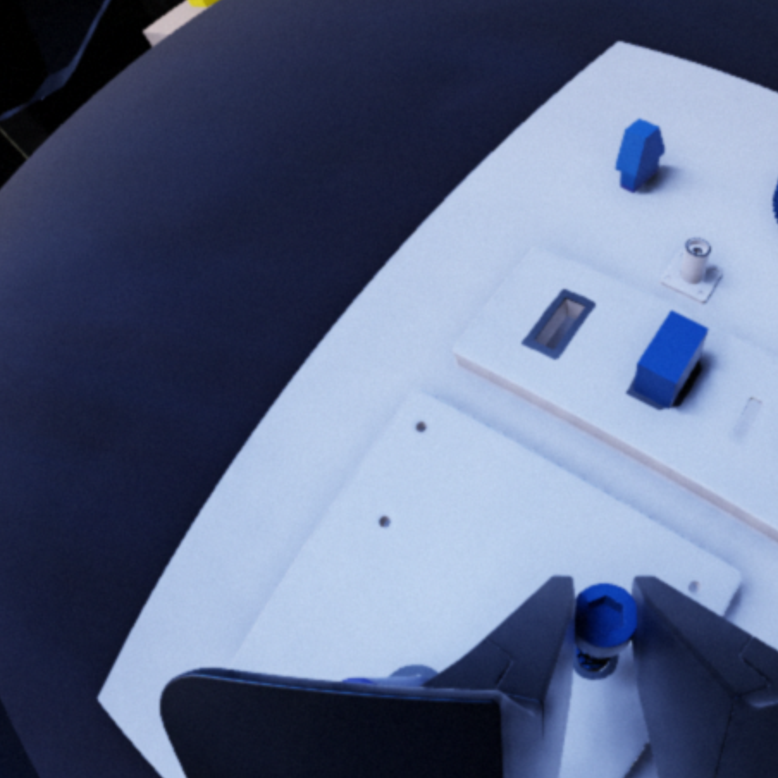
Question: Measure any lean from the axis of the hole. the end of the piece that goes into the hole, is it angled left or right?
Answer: left
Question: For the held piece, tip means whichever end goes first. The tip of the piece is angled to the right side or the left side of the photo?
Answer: It is angled to the left side.
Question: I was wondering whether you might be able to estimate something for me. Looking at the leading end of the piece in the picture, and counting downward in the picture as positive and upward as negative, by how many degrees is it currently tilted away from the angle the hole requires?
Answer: +12.9°
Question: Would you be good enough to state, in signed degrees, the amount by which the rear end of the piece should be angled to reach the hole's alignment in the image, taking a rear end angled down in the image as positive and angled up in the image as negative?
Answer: +12.9°
